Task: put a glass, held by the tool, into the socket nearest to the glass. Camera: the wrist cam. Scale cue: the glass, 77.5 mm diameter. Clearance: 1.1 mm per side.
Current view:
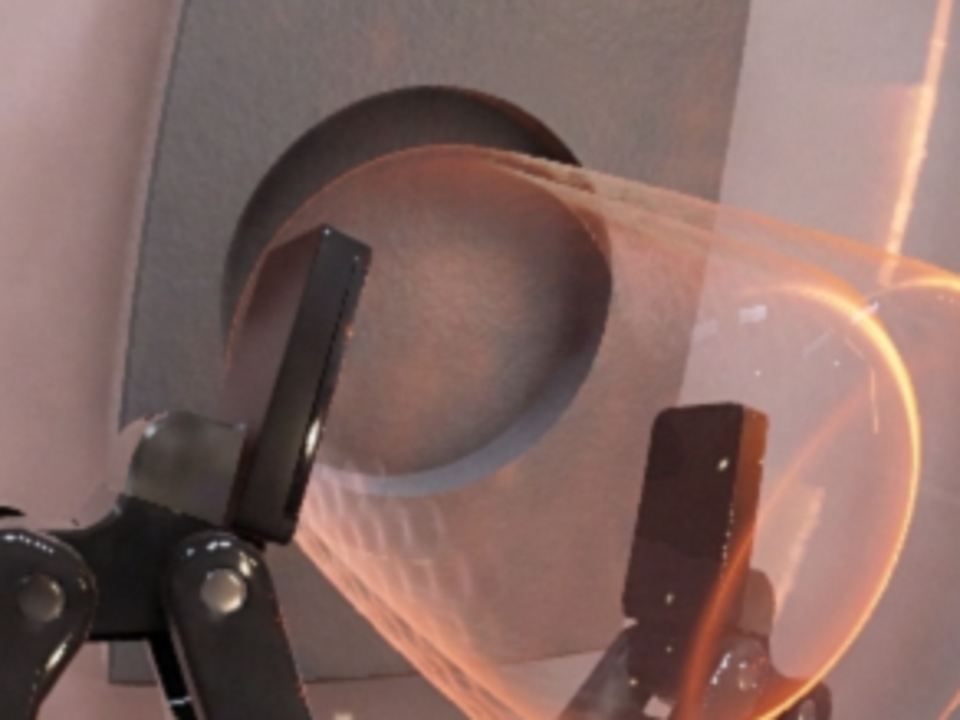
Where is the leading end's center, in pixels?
(446, 368)

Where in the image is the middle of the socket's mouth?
(434, 301)

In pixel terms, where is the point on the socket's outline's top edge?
(431, 85)

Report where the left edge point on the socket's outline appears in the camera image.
(220, 323)

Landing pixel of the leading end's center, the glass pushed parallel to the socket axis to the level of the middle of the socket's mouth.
(418, 347)

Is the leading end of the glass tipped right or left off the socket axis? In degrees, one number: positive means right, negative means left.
-0.6

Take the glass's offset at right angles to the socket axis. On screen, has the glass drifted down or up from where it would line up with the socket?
Down

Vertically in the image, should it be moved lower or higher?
Higher

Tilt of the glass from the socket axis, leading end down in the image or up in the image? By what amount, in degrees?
Down, 2.4°
